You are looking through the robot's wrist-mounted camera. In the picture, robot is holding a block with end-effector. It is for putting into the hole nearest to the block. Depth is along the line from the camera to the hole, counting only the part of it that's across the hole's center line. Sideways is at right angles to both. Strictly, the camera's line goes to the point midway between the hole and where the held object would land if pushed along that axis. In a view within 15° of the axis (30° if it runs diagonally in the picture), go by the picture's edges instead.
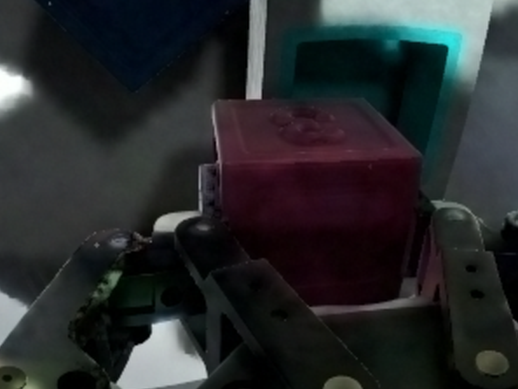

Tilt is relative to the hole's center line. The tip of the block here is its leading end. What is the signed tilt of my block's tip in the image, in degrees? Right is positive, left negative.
-4°

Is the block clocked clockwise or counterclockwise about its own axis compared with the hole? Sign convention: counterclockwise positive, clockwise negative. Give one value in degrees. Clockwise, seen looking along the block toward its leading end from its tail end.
1

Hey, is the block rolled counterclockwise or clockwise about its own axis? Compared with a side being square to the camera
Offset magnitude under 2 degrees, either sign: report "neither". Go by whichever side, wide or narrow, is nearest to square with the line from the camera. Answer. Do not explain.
Clockwise

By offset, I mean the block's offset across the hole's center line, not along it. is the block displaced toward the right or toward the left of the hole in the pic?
toward the left

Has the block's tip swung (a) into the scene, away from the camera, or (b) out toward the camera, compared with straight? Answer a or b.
a
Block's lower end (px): (287, 169)
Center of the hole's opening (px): (366, 114)
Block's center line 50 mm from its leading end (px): (317, 244)
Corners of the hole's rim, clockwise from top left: (297, 38), (450, 41), (418, 176), (282, 182)
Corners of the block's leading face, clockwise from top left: (212, 99), (364, 96), (350, 229), (213, 235)
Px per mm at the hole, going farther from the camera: 2.3
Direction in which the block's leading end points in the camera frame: [-0.01, -0.29, 0.96]
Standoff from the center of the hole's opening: 9.7 mm
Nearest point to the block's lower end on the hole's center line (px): (374, 128)
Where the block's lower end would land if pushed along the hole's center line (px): (282, 154)
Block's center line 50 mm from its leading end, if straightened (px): (315, 270)
